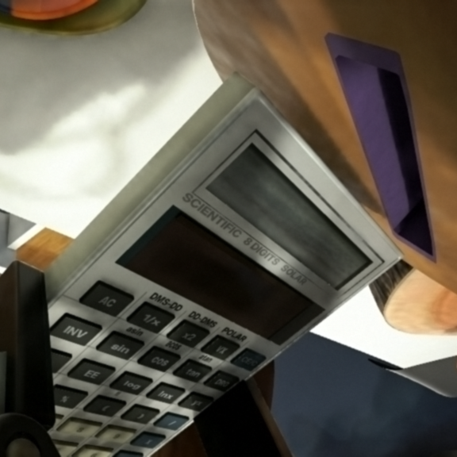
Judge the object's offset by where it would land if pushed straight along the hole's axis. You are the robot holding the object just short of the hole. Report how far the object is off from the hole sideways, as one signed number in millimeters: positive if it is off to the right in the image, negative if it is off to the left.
-9.7 mm
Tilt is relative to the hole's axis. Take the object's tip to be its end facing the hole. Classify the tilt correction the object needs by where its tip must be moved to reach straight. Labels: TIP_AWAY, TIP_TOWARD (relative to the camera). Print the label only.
TIP_AWAY
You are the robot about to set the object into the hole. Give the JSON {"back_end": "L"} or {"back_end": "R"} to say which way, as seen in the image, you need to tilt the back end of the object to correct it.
{"back_end": "R"}
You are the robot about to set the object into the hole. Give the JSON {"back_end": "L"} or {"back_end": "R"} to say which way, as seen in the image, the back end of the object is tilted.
{"back_end": "L"}
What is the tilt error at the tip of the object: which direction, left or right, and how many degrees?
Right, 7°
